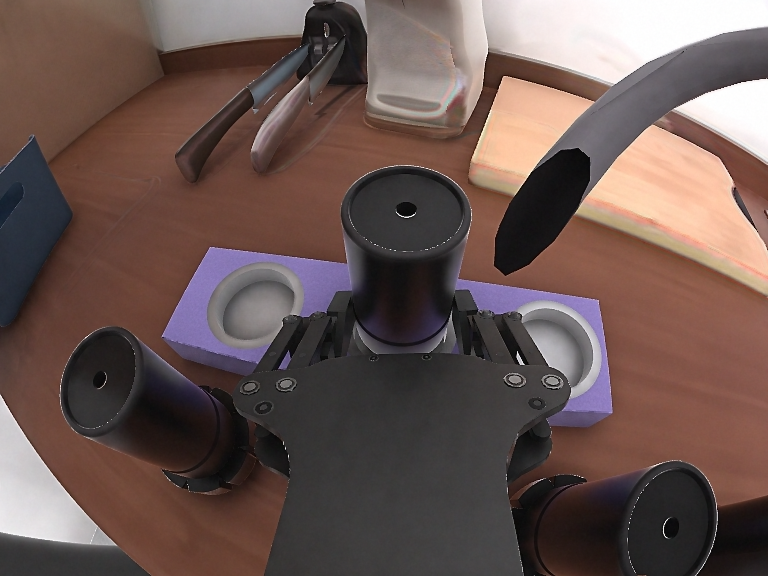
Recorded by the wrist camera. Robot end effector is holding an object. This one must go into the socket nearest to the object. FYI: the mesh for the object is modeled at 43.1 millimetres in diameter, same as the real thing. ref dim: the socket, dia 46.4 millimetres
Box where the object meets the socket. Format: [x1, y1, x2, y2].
[260, 110, 580, 430]
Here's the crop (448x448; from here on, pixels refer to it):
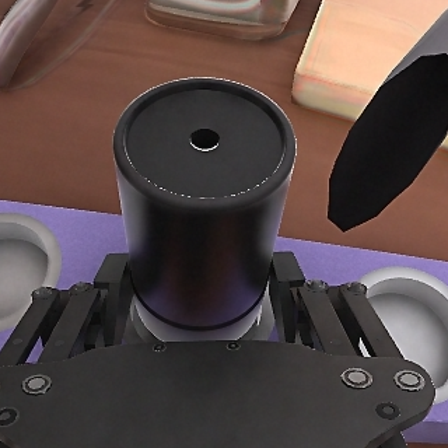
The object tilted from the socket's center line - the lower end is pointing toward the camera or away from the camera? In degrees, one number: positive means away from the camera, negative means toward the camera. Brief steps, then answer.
Lower end at (198, 292)
50 mm back along its center line: (202, 203)
If it were straight, that would be at (202, 192)
The difference has a component of 10.7 px toward the camera
At about 2.92 px/mm, that's 10.7 / 2.92 = 3.7 mm
Its back end leans asin(3.7 / 50) = 4° that way, so its lower end points away from the camera
=> 4
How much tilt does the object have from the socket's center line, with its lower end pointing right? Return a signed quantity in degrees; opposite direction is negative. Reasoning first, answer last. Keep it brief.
Lower end at (198, 292)
50 mm back along its center line: (202, 203)
If it were straight, that would be at (202, 192)
The difference has a component of 0.1 px right
At about 3.92 px/mm, that's 0.1 / 3.92 = 0.0 mm
Its back end leans asin(0.0 / 50) = 0° that way
=> 0
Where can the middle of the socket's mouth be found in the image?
(195, 302)
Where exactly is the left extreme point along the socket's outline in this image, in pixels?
(130, 299)
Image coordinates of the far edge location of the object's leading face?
(200, 238)
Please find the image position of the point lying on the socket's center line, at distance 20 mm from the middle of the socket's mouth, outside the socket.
(197, 271)
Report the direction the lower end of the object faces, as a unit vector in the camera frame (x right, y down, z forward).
[0.02, 0.52, 0.85]
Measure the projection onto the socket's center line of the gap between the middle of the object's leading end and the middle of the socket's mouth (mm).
7.1 mm
